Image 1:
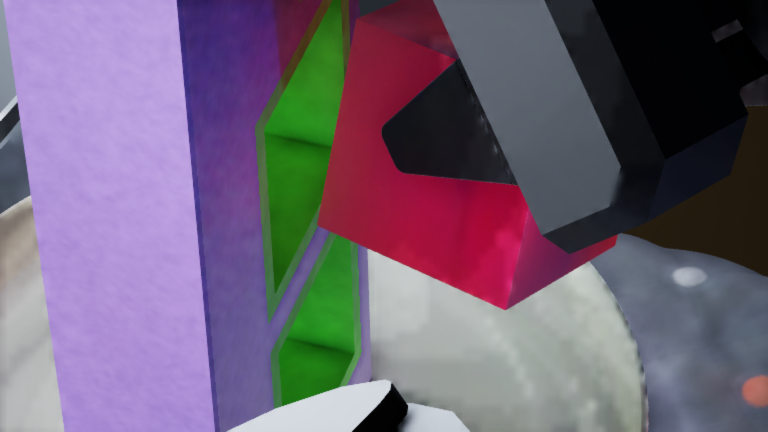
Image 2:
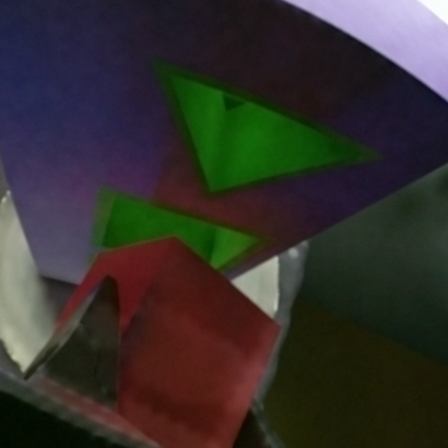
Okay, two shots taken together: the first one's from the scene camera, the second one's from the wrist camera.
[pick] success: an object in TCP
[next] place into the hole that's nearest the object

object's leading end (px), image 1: [395, 95]
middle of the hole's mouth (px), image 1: [307, 140]
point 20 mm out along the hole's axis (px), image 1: [390, 158]
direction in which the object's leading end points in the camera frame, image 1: [-0.82, -0.37, 0.43]
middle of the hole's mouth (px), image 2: [170, 242]
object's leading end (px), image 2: [185, 286]
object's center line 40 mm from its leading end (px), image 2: [131, 394]
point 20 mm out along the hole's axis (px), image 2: [159, 292]
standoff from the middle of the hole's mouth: 19.5 mm
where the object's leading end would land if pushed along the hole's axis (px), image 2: [194, 234]
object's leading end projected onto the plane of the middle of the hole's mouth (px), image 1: [313, 78]

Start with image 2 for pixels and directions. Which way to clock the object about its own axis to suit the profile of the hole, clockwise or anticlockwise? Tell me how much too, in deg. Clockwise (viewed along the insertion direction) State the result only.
anticlockwise, 21.9°

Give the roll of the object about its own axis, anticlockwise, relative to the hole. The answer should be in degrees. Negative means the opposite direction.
-21.9

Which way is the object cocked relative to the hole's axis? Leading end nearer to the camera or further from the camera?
further

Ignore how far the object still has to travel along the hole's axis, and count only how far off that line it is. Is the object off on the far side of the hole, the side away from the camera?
No

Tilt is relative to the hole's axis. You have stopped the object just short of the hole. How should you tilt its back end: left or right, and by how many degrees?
Right, 15.4°
